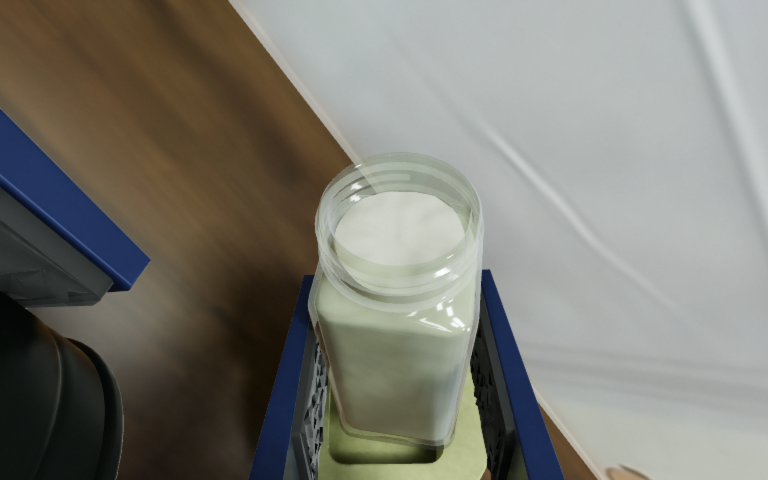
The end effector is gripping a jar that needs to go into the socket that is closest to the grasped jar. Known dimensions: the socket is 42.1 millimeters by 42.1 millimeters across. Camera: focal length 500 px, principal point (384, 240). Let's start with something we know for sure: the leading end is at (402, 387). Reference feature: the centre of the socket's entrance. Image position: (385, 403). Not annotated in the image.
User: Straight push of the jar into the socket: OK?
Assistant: No. Swing the jar's rear end 8° right and 3° to the near side, pivoting on its leading end. Twist it 11° counterclockwise, as seen from its rear end. Move the jar 4 mm left and 6 mm to the near side. Then guide it straight in.

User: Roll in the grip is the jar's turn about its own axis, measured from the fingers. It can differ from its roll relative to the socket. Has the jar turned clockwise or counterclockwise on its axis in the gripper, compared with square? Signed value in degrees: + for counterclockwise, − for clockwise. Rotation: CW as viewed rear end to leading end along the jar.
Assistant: -10
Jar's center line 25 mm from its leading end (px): (401, 357)
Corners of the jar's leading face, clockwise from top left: (358, 331), (461, 344), (453, 453), (336, 434)
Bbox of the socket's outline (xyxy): [326, 350, 445, 464]
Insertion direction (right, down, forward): [-0.08, 0.56, 0.83]
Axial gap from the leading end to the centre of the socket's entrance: 6 mm
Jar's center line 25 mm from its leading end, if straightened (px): (410, 363)
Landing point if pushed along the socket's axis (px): (400, 392)
